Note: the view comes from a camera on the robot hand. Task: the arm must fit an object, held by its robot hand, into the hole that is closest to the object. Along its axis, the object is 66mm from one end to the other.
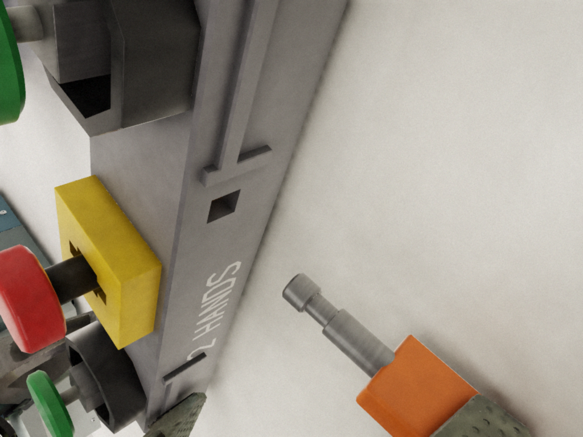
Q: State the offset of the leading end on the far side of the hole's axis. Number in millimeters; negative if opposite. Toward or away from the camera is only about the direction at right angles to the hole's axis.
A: 0
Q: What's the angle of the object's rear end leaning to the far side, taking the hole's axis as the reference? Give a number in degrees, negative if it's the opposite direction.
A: 4
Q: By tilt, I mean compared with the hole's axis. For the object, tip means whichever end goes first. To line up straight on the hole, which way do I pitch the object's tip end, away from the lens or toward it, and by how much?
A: Away from the lens, 4°
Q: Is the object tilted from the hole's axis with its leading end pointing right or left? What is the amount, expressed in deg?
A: left, 7°
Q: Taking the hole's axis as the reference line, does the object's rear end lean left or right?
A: right
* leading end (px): (291, 283)
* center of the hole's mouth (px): (223, 206)
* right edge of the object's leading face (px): (302, 271)
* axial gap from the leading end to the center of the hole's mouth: 29 mm
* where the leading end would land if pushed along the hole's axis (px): (223, 205)
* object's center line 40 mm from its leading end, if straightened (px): (409, 417)
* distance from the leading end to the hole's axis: 0 mm
